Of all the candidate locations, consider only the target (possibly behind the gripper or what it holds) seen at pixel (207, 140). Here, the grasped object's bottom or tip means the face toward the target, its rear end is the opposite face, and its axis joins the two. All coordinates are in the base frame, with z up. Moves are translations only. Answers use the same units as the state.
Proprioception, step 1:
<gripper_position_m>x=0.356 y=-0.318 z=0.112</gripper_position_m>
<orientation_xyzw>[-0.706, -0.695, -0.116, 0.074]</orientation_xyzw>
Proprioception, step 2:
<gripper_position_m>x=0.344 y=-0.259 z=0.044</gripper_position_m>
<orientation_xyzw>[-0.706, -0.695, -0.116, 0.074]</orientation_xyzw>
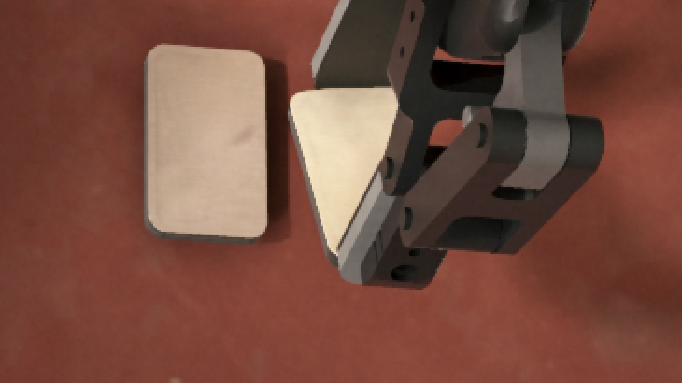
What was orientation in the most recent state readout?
[-0.706, -0.695, -0.116, 0.074]

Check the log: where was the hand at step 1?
x=0.356 y=-0.318 z=0.112
